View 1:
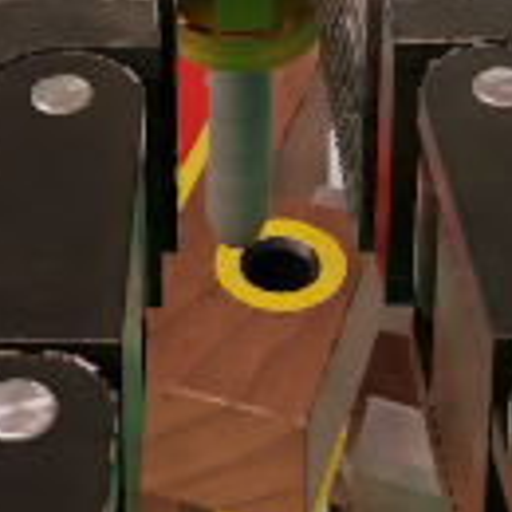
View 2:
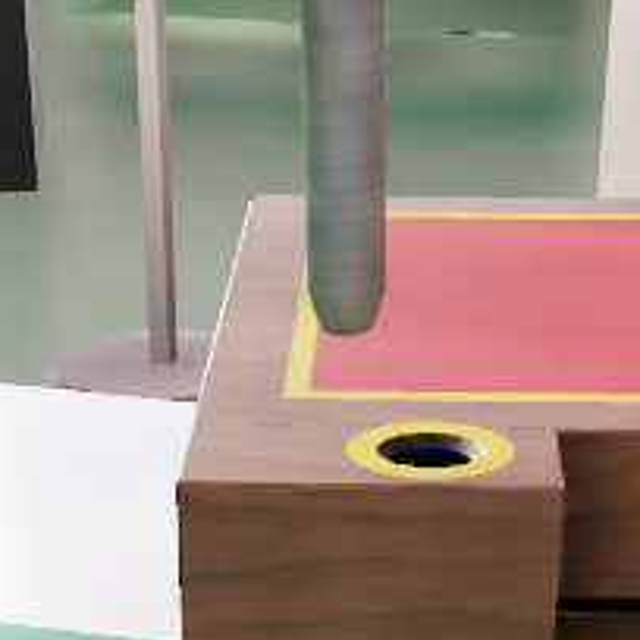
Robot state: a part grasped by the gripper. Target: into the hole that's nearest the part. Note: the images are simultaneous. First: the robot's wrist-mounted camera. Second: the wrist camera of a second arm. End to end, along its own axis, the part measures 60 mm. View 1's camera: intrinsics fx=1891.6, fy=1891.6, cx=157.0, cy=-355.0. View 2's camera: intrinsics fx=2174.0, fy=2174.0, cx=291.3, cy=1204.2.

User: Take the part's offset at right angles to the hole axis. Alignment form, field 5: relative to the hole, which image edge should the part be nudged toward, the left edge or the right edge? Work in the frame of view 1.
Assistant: Right edge
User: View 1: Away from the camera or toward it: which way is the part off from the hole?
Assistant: toward
